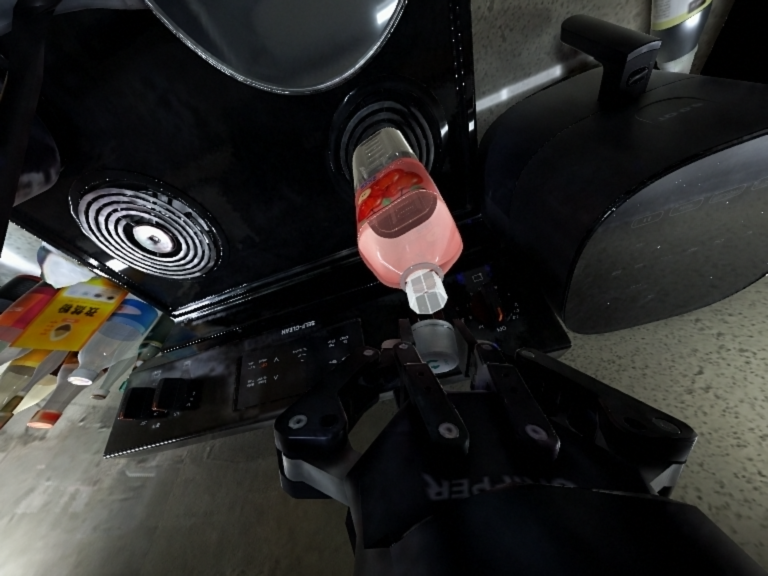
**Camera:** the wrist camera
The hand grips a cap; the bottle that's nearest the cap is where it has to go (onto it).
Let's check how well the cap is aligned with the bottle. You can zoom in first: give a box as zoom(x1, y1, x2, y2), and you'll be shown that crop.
zoom(370, 250, 510, 390)
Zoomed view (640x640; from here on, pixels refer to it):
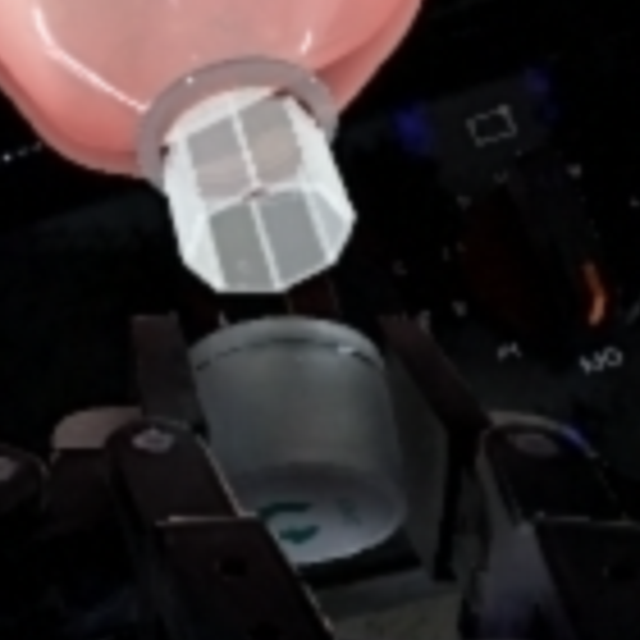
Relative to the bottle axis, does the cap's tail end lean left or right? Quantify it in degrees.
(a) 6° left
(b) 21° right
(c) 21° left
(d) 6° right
a
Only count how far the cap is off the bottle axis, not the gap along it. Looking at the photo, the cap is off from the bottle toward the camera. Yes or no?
No
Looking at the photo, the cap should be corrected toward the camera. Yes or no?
Yes
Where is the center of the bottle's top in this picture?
(267, 241)
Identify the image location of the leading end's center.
(277, 375)
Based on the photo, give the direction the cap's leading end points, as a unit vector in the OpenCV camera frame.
[0.00, -0.73, 0.69]
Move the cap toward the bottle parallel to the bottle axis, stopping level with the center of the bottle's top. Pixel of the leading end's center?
(255, 302)
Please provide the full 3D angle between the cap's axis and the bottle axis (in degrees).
6
